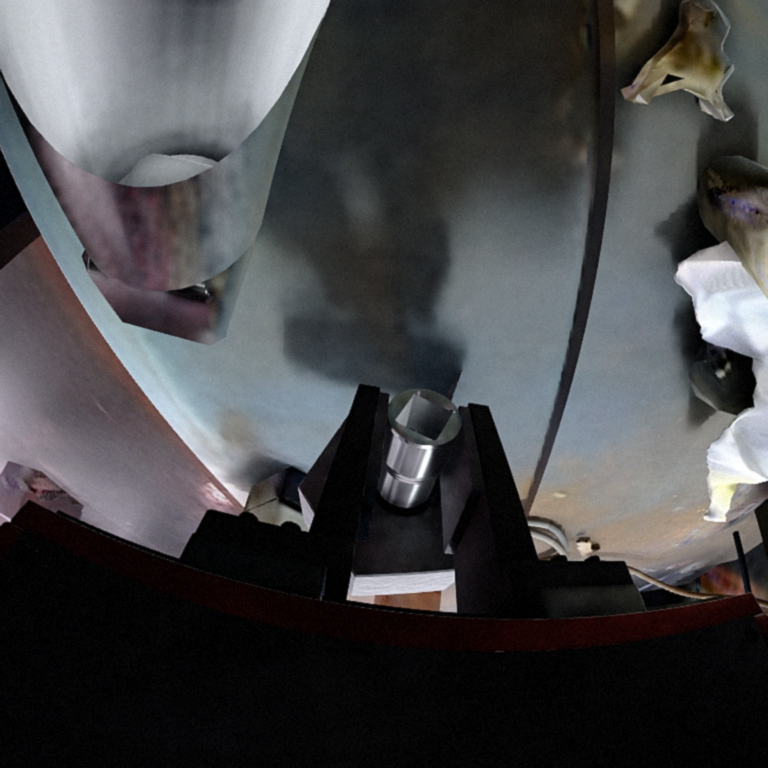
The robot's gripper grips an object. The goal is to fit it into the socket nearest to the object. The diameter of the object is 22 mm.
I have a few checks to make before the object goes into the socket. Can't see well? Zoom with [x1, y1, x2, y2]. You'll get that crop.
[300, 390, 480, 570]
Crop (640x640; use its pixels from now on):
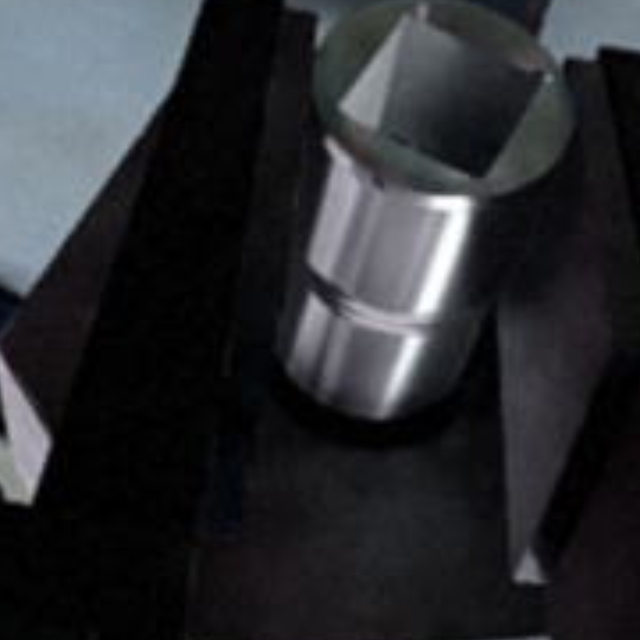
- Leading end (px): [370, 335]
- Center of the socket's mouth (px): [371, 340]
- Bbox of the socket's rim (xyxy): [252, 238, 487, 450]
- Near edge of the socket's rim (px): [334, 442]
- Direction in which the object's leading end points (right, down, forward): [-0.12, 0.71, 0.69]
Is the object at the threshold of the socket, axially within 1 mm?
Yes
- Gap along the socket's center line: 1 mm
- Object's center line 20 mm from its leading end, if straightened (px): [405, 234]
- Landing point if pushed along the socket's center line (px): [368, 339]
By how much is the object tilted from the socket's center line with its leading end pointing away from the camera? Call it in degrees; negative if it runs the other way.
-4
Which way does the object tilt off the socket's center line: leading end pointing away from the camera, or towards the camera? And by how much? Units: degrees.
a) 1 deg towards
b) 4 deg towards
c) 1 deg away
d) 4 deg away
b
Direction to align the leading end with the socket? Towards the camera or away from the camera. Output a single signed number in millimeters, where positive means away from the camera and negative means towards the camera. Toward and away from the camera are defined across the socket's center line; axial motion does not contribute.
0
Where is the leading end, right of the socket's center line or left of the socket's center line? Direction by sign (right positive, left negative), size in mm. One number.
0
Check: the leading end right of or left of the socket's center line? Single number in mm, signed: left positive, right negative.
0
